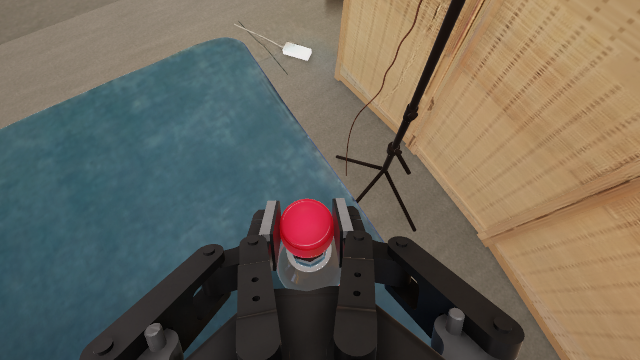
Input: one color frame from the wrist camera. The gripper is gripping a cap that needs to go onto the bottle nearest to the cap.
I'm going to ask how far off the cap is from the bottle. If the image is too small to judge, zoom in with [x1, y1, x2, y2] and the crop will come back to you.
[270, 200, 370, 300]
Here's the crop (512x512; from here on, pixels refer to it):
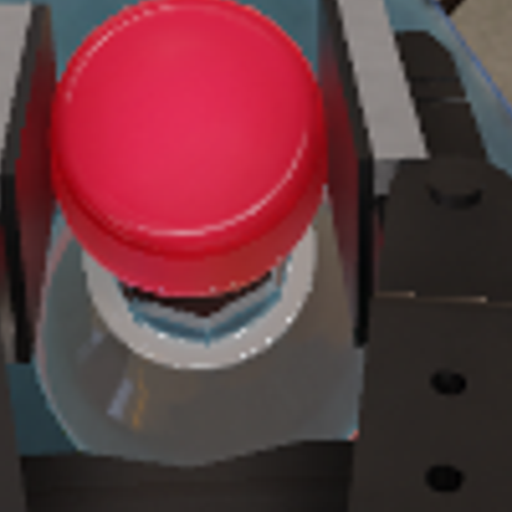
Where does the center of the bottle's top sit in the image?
x=195, y=223
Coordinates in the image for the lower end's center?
x=190, y=159
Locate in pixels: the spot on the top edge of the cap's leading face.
x=192, y=31
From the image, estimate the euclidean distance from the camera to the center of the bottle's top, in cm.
20.1 cm
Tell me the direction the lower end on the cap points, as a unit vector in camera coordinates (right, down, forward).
[-0.02, 0.42, 0.91]
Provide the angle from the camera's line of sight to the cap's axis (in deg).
15
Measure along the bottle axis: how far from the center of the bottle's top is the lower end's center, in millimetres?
Hard to tell when looking along the axis: probably 13 to 34 mm. A side view would settle it.
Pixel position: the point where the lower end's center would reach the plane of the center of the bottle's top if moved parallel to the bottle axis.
x=195, y=194
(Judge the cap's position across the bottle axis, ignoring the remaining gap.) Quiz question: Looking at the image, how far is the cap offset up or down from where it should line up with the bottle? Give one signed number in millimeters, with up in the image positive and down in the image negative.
+4 mm
